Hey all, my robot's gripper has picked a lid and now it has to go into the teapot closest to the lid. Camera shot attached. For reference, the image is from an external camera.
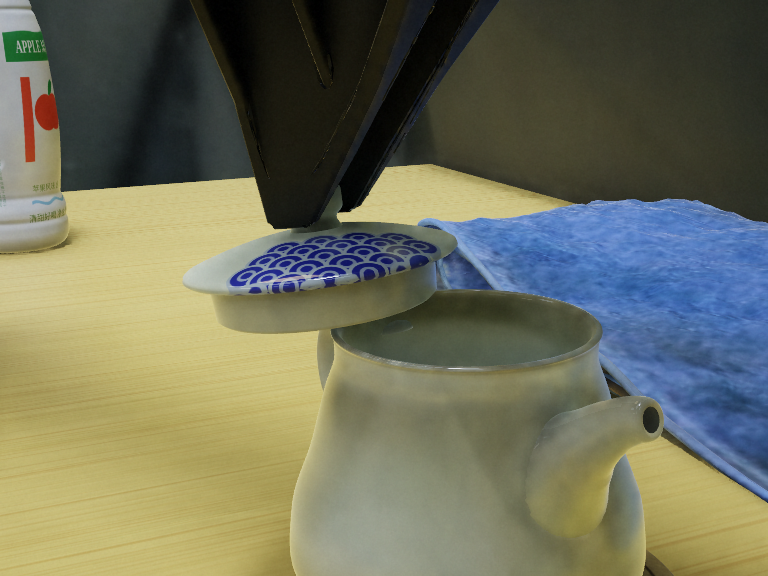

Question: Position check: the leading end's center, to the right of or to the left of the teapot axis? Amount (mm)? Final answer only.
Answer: left, 31.7 mm
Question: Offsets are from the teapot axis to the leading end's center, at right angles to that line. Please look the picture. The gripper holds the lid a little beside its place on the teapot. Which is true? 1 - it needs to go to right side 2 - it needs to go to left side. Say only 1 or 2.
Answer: 1
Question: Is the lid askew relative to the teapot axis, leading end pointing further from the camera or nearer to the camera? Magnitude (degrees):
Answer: nearer, 3 degrees
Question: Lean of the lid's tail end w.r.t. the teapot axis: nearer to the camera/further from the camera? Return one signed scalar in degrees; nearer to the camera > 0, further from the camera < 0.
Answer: -3
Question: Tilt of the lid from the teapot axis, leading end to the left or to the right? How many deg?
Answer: right, 6 degrees
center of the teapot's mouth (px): [464, 323]
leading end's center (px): [327, 304]
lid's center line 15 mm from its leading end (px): [318, 241]
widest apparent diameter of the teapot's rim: 254 px
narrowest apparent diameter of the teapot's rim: 75 px
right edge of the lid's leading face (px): [437, 290]
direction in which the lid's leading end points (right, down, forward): [0.13, 0.97, 0.20]
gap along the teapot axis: 4.5 mm
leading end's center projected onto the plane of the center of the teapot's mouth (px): [328, 323]
